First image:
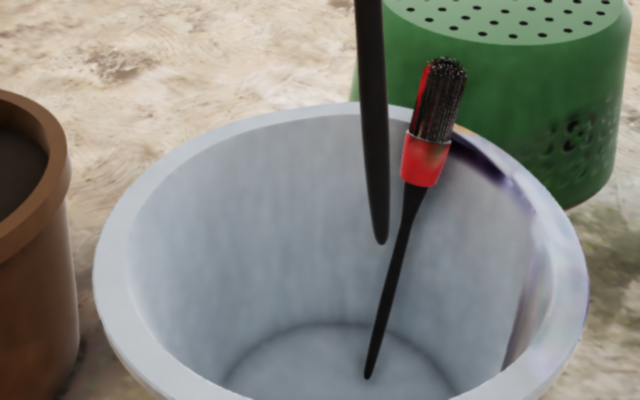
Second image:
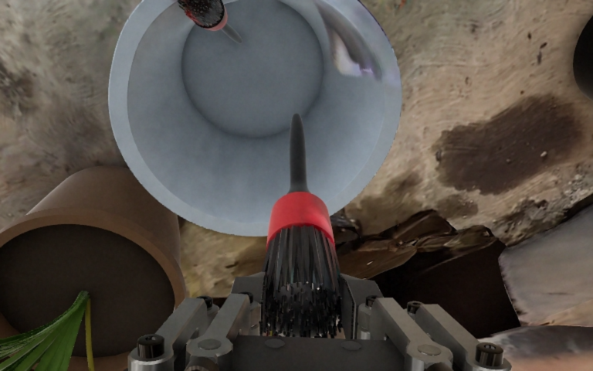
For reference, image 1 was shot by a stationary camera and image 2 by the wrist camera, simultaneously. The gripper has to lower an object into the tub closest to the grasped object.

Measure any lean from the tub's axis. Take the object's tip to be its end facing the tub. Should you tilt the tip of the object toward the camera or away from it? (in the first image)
away

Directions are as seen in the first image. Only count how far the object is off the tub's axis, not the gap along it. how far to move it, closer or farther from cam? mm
farther, 21.0 mm

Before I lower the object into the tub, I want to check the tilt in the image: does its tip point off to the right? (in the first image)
Yes

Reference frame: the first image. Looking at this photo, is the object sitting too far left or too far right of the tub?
It's sitting too far right.
